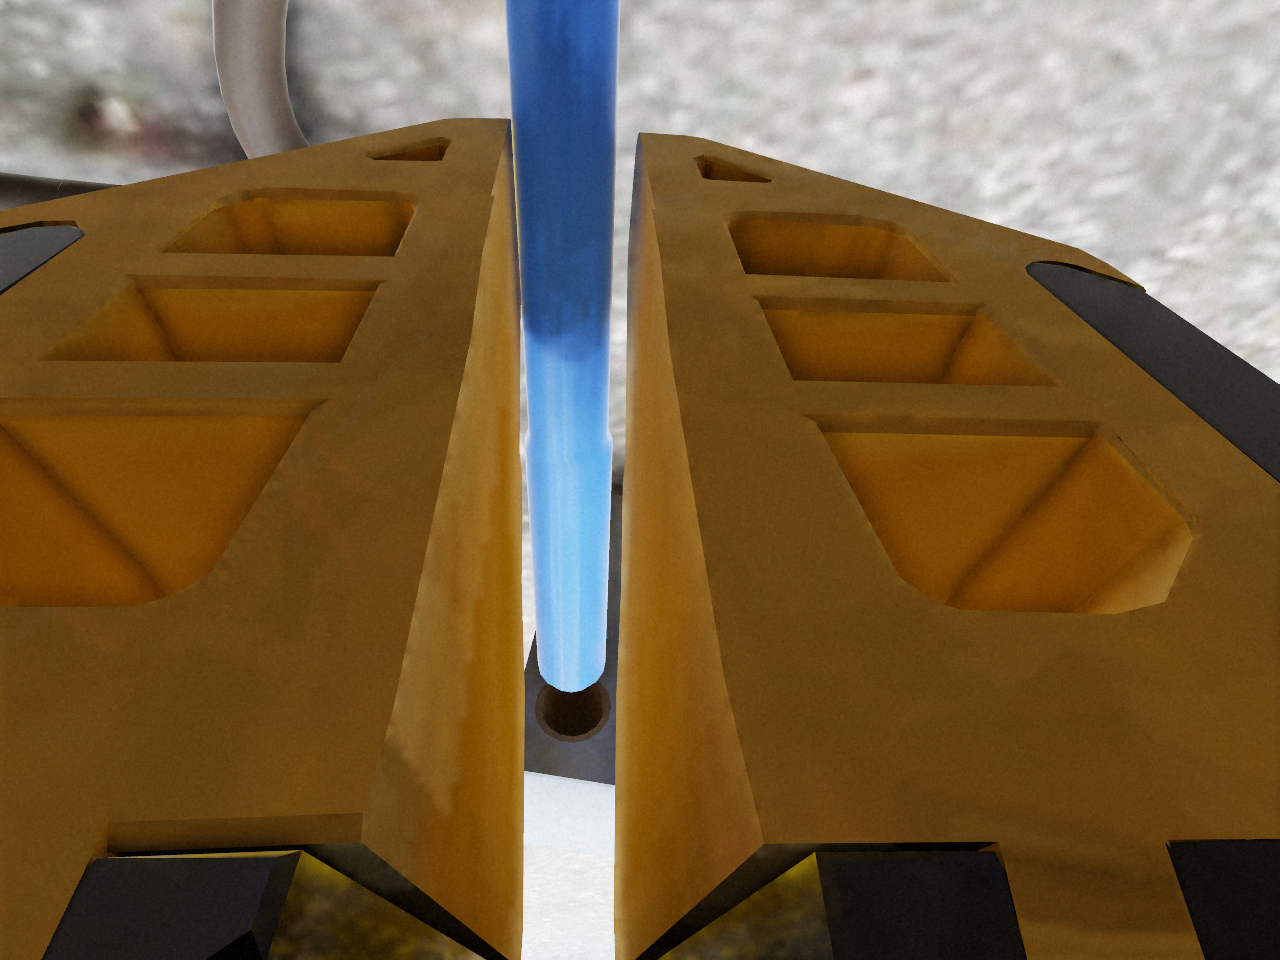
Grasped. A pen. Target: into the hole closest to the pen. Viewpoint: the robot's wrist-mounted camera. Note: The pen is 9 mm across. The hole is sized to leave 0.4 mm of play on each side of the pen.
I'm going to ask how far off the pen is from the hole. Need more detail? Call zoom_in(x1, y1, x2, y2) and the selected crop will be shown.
zoom_in(420, 530, 750, 860)
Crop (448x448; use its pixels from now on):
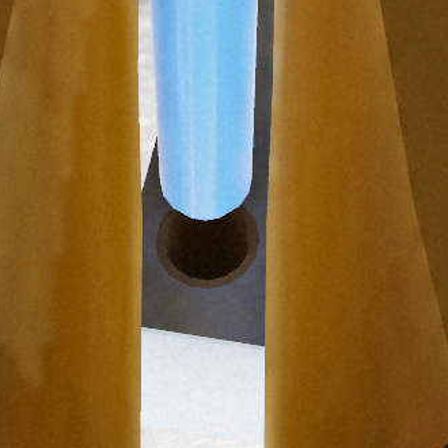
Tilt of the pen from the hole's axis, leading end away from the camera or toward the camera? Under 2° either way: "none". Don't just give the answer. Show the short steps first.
If it were straight, the pen would be seen about 30° from end-on
It's seen about 34° from end-on
Its back end leans 34 - 30 = 4° away from the camera, so its leading end points toward the camera
Answer: toward
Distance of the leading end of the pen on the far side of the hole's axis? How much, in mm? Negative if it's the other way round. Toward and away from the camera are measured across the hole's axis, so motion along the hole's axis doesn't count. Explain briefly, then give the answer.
Leading end at [206, 190], hole at [207, 239]
Gap along the axis ≈ 17.9 mm
Pushed straight in, it lands at [208, 271]
Its miss has a component of 32.0 px toward the camera
Scale that way ≈ 8.05 px/mm
Offset = 32.0 / 8.05 = 4.0 mm
Answer: -4.0
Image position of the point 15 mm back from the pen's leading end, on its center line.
[204, 98]
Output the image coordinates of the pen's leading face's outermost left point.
[163, 192]
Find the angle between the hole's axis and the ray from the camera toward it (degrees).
28
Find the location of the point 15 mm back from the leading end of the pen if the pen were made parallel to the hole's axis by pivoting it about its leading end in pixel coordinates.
[203, 106]
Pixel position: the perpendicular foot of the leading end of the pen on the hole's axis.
[204, 156]
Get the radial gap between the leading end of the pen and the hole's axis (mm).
4.0
